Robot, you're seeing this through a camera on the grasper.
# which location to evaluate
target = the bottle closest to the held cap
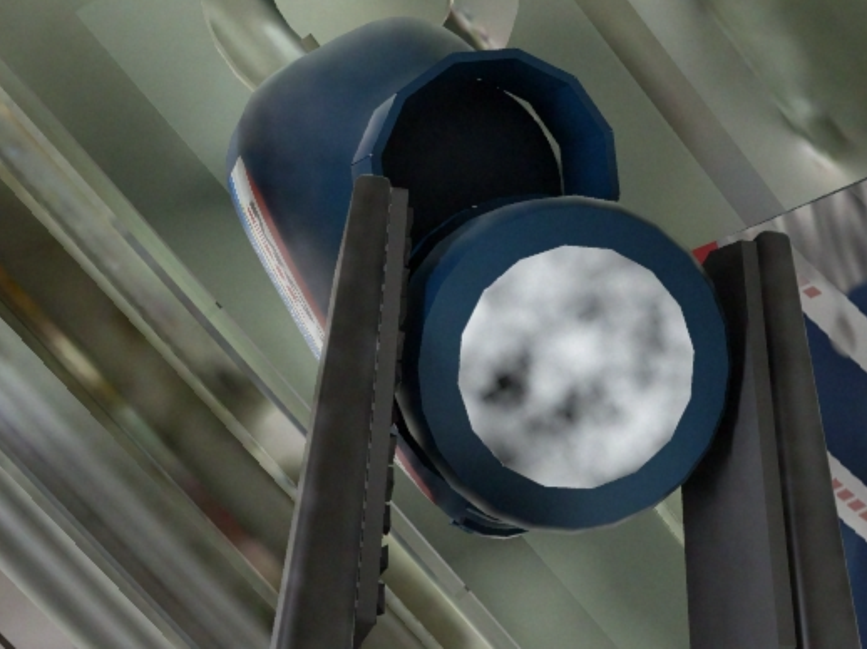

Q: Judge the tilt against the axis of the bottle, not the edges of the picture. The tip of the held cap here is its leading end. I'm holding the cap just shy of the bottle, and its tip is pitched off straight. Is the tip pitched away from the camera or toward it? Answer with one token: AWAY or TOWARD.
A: AWAY

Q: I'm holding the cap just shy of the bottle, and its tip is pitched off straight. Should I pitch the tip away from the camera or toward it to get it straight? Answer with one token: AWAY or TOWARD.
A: TOWARD

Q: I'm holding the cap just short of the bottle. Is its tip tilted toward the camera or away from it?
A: Away from the camera.

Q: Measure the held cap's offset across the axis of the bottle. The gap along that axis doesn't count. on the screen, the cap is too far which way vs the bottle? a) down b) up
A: a

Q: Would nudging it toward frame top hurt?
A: No

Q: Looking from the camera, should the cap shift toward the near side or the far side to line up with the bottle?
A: Near side

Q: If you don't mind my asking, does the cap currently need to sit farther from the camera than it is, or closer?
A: closer

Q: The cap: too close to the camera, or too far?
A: Too far
